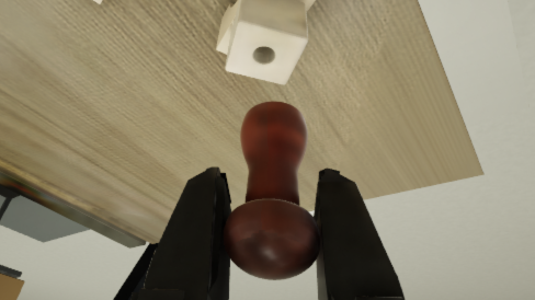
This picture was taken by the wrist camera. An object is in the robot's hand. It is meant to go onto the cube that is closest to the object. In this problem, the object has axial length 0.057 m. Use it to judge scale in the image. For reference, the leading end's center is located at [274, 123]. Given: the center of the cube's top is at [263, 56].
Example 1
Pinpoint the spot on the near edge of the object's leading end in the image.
[275, 99]

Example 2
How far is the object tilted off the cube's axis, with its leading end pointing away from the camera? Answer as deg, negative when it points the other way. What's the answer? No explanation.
6

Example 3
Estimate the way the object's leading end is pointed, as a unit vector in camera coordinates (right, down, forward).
[0.10, -0.66, 0.75]

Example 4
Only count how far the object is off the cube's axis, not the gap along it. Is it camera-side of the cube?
No.

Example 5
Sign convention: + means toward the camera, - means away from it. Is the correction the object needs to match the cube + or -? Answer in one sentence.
The correction is +.

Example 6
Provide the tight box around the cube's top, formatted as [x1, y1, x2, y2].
[222, 21, 309, 86]

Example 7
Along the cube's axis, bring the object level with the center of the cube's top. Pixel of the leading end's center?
[275, 66]

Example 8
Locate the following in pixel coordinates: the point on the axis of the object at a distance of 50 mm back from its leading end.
[271, 247]

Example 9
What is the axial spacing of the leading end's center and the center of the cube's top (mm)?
33 mm
